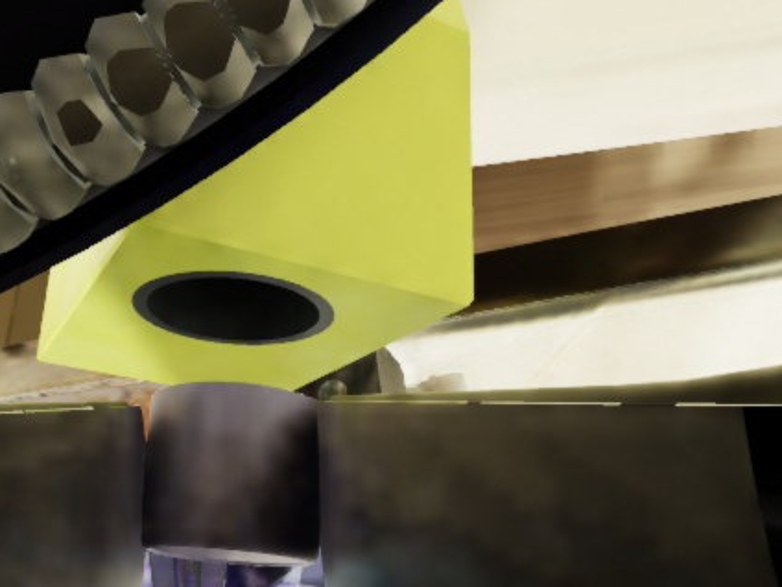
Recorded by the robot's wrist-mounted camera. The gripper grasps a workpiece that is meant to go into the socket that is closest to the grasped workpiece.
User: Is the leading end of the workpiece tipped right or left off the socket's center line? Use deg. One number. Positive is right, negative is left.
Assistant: +1
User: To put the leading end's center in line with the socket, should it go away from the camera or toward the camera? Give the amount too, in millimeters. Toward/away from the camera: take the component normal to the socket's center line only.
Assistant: 2 mm away
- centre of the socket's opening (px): (232,312)
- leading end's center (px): (239,406)
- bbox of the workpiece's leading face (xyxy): [151, 380, 327, 428]
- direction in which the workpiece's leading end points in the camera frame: [0.09, -0.94, 0.32]
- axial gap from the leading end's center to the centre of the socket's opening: 11 mm
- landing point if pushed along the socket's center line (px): (246,307)
